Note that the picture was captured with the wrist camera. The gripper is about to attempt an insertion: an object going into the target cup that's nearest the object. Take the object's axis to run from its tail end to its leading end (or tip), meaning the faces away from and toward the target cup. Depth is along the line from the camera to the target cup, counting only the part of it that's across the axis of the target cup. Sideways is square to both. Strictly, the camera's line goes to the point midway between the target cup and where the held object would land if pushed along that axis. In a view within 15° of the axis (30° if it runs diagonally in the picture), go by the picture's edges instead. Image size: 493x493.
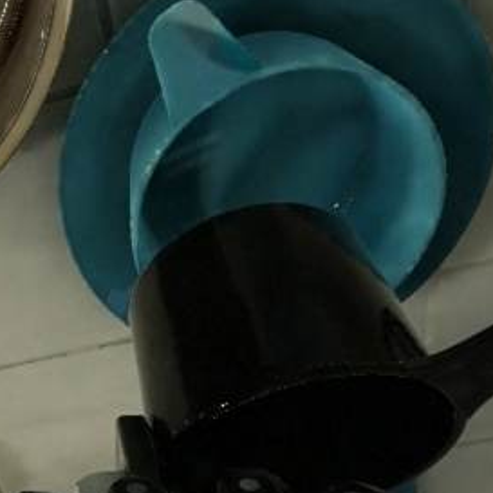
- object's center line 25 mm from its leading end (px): (264, 354)
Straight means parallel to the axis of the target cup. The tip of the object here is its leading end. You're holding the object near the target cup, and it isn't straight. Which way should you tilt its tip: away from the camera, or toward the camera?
away
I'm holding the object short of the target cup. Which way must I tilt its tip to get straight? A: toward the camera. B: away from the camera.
B
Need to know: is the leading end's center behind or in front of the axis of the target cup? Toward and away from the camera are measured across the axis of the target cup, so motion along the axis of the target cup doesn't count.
behind
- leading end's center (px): (241, 291)
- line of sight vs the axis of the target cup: 32 degrees
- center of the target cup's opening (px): (284, 226)
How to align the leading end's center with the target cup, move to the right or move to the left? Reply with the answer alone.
right
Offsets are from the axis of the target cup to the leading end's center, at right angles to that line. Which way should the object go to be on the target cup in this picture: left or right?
right
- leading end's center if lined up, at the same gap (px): (297, 251)
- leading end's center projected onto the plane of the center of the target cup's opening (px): (232, 265)
